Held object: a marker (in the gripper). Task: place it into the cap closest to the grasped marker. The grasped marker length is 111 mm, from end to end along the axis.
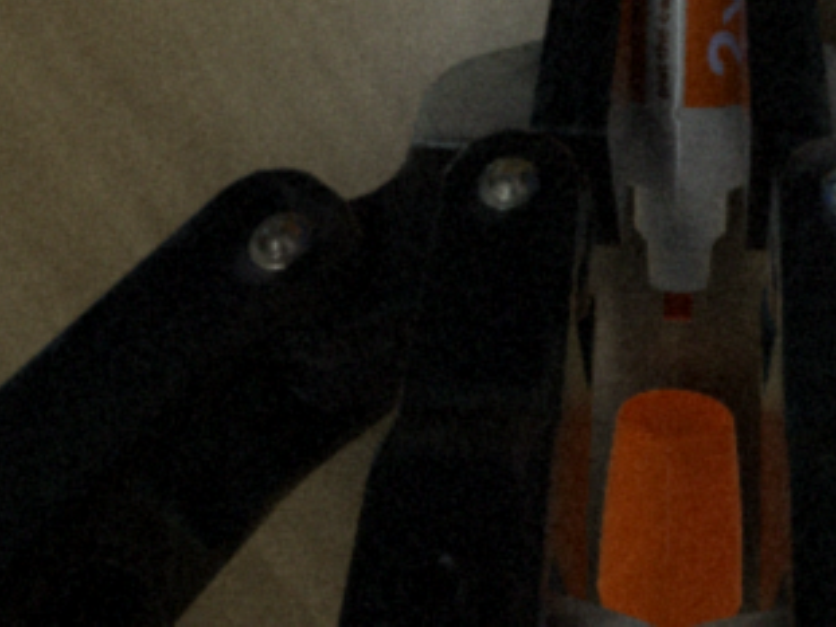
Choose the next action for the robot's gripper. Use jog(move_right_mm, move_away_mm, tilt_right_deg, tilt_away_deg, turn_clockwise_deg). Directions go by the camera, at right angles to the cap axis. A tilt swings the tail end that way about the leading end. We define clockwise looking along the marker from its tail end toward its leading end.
jog(0.2, 1.8, 1, 2, 0)

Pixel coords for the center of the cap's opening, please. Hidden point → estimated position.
[675, 413]

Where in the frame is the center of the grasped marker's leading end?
[677, 325]

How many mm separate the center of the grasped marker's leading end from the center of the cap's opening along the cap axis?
12 mm

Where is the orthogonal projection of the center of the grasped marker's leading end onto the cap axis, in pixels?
[679, 320]

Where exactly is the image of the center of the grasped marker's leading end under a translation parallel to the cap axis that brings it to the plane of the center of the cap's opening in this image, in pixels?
[673, 420]
